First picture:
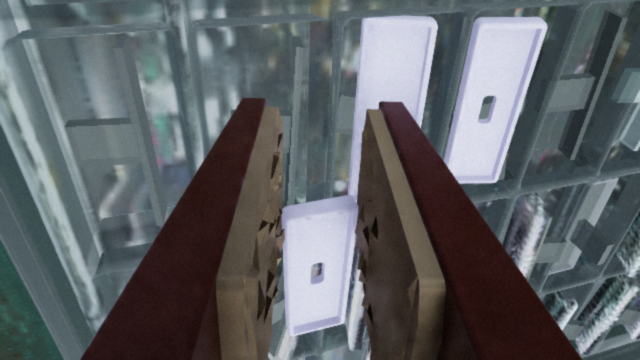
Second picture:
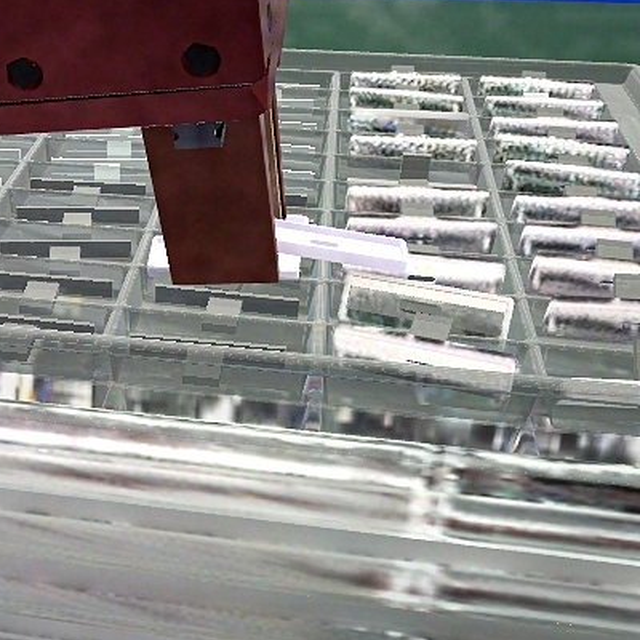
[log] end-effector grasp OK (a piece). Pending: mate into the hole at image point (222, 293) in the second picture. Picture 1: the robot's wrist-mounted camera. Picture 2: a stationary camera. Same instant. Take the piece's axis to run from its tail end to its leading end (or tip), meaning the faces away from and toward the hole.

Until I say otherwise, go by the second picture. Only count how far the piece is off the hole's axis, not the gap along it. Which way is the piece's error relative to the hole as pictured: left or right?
Right

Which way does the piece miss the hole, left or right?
right

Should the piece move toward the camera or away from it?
toward

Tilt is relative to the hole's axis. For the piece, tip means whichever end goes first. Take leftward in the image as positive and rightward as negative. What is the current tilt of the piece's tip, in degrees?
6°

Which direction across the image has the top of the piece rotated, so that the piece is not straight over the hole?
Right

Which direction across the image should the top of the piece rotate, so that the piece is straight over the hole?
Left

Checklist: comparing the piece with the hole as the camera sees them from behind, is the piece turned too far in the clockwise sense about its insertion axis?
No
